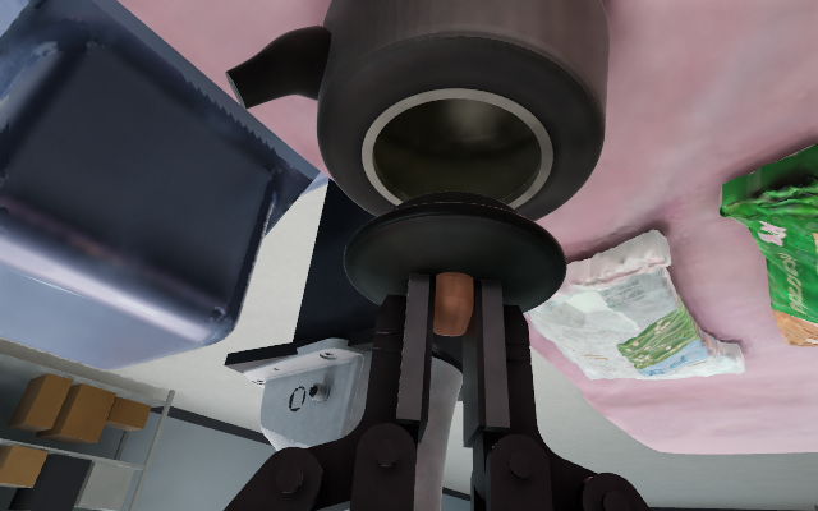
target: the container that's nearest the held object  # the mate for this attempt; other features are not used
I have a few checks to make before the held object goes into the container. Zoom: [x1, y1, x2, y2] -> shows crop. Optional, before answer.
[310, 0, 650, 340]
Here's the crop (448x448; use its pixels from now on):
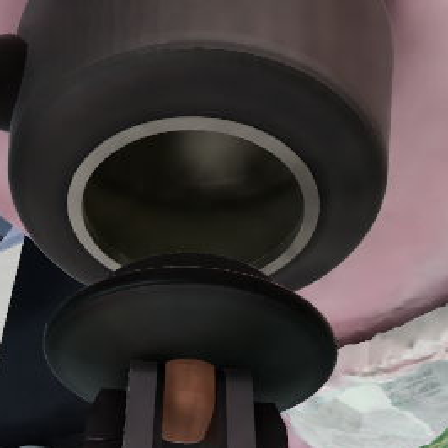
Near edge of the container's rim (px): [194, 129]
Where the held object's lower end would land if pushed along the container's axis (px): [192, 226]
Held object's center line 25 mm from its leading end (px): [184, 417]
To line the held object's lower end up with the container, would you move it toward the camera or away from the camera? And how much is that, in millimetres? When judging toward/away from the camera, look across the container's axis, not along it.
Toward, 2.7 mm
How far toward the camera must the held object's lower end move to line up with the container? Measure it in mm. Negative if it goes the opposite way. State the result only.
+2.7
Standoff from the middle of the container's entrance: 24.9 mm
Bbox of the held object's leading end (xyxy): [93, 251, 287, 361]
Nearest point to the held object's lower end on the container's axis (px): [186, 305]
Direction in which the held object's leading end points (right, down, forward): [0.08, -0.85, 0.53]
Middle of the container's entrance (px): [190, 218]
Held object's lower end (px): [188, 313]
